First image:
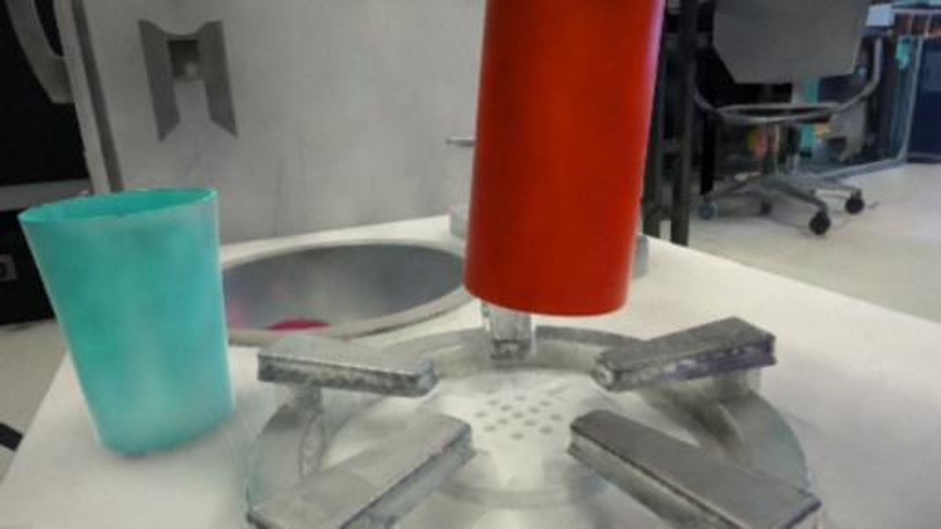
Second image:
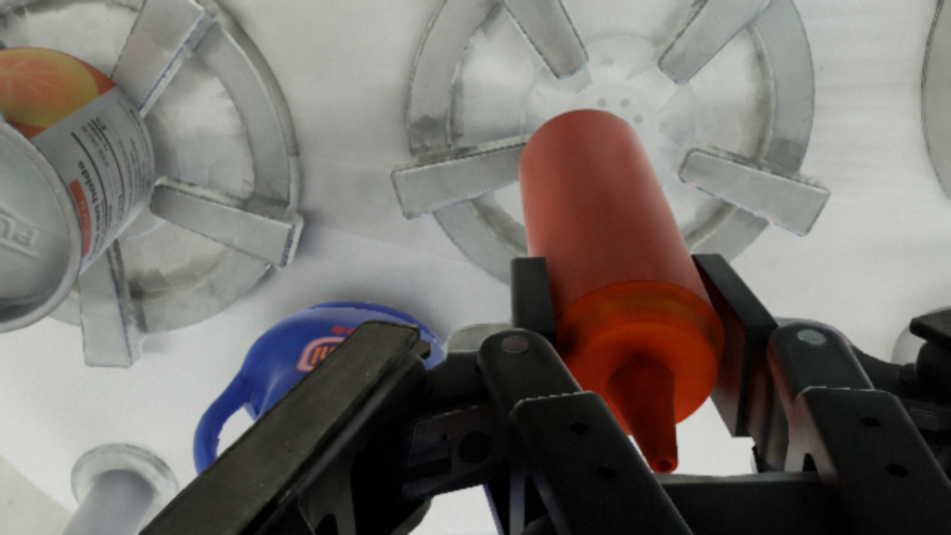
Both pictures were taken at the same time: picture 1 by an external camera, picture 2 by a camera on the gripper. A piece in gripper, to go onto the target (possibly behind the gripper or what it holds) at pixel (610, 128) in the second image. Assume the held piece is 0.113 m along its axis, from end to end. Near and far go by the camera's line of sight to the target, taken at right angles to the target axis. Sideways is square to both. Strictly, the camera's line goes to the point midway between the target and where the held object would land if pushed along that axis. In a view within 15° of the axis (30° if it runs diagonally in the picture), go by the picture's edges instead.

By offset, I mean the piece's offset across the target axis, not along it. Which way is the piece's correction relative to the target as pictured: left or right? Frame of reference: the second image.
Right

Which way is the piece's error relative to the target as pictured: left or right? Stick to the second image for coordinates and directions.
Left

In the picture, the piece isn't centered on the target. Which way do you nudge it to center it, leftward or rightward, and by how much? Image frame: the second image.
Rightward, 12.4 mm

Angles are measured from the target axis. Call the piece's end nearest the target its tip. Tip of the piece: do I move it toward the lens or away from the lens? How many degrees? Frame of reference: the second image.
Away from the lens, 8°

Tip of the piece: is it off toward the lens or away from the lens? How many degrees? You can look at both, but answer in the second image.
Toward the lens, 8°
